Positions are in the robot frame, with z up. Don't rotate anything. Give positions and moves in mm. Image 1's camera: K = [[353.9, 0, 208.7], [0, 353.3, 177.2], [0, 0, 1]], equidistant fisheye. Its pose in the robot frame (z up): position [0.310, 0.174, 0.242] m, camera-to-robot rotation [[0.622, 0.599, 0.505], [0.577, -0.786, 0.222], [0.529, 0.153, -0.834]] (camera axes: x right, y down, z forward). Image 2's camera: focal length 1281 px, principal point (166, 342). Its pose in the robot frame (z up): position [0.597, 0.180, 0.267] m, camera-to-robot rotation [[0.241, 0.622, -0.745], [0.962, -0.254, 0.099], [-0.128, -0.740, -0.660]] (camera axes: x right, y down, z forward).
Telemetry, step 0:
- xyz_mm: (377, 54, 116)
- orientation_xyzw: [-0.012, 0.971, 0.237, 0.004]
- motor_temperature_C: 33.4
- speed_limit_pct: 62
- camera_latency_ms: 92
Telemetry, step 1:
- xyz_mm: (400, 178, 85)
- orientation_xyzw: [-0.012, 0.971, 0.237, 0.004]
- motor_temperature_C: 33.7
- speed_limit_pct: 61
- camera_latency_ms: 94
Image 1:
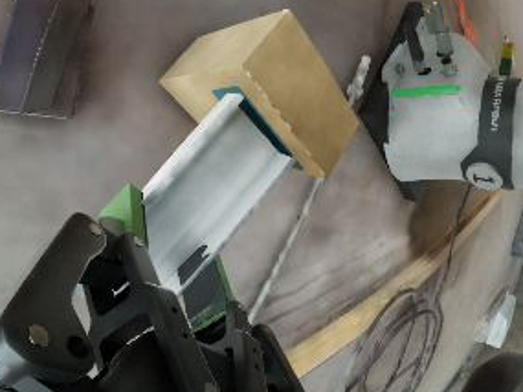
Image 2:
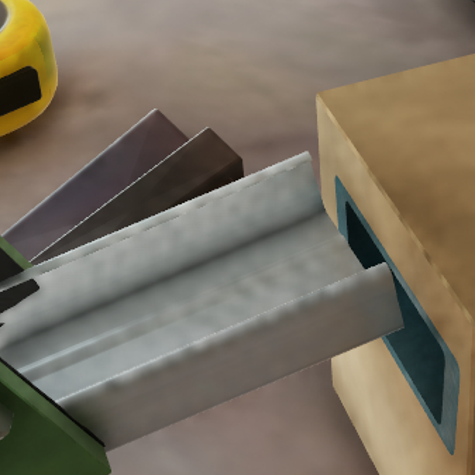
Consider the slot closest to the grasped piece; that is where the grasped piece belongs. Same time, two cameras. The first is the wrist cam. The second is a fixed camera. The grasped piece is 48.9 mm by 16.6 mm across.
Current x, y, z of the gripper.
(400, 178, 85)
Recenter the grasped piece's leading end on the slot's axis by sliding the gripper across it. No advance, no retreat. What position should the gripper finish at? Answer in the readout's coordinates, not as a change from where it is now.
(409, 178, 71)
